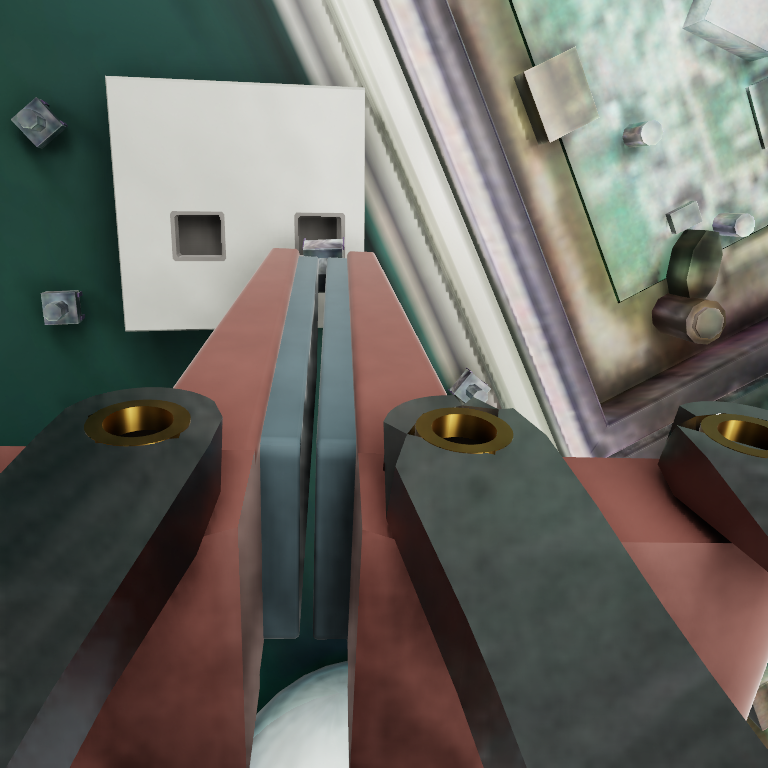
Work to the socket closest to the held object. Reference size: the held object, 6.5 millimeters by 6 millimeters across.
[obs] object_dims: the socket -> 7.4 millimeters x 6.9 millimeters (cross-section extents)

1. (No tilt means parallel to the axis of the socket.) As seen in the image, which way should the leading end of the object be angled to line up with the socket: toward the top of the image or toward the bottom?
bottom

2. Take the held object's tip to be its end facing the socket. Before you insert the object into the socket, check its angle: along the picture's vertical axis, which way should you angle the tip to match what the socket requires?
Down

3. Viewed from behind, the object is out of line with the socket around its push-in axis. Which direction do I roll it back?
Clockwise

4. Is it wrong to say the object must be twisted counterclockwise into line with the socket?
Yes

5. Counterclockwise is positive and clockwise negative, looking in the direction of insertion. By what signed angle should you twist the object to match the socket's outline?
-4°

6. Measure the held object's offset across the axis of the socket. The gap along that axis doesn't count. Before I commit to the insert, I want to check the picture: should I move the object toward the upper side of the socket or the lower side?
Move it toward the upper side in the picture.

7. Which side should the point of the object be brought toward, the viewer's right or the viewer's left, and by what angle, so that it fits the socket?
The viewer's left, 9°

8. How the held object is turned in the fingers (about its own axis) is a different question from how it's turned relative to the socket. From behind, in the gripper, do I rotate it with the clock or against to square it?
with

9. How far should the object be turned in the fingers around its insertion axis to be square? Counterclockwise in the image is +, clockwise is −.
-5°

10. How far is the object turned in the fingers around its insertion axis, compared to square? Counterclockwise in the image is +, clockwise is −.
5°
